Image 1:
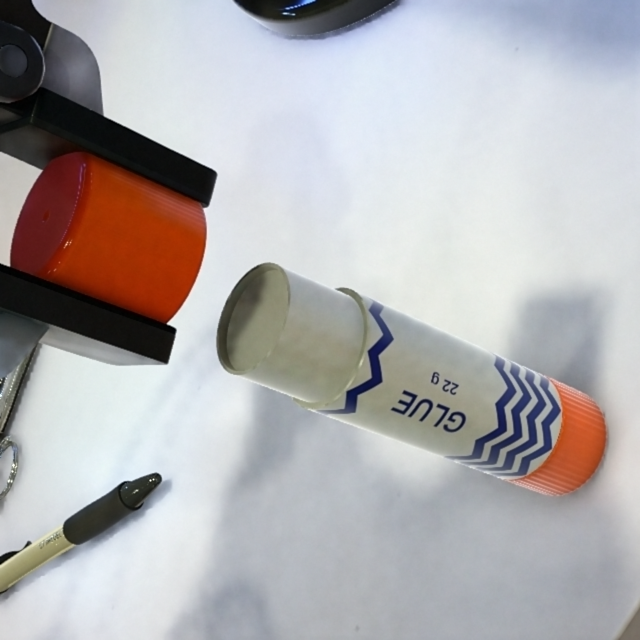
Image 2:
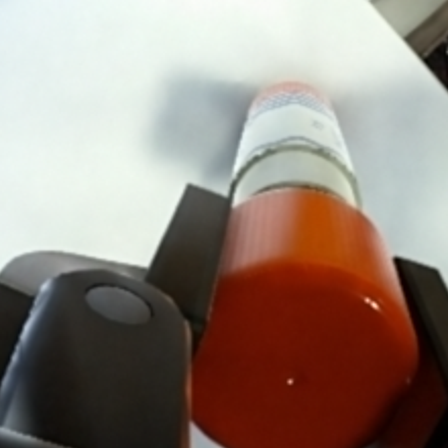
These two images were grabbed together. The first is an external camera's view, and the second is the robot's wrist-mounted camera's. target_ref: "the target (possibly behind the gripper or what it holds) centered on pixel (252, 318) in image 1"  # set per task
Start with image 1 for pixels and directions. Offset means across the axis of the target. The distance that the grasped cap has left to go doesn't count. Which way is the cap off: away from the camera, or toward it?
toward
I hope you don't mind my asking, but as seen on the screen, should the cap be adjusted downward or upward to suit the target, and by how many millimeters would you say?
Downward, 3 mm
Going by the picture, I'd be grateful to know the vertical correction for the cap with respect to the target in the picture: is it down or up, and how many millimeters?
Down, 3 mm
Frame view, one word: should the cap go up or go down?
down
